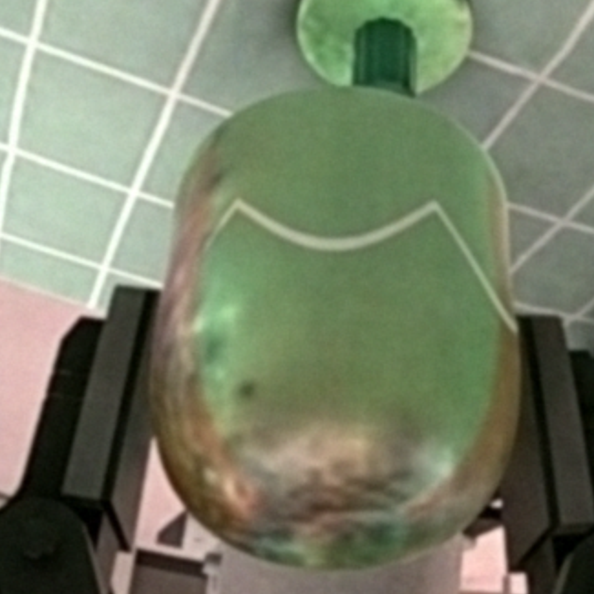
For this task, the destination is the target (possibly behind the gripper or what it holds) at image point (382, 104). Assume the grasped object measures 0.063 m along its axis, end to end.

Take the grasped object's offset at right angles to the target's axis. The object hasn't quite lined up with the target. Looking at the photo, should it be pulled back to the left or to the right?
It should be pulled back to the right.

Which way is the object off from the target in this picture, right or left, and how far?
Left, 7 mm

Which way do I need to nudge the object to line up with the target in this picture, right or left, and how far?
Right, 7 mm

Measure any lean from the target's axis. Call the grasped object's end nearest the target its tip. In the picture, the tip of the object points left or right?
left

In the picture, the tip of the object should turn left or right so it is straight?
right

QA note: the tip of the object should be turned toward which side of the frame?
Right

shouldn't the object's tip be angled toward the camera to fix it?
yes

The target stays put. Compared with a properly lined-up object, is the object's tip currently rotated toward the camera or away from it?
The tip is rotated 13° away from the camera.

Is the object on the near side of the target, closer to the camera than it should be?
No

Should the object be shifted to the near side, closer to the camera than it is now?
Yes
